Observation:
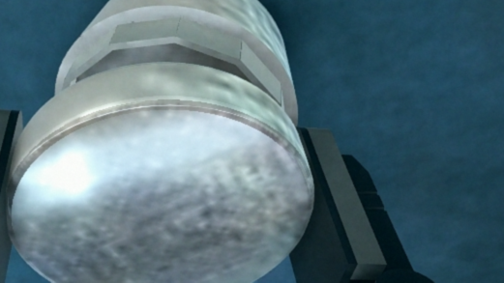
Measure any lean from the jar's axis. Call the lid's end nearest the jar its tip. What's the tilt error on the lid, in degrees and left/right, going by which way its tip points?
12° left
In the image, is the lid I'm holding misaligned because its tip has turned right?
No
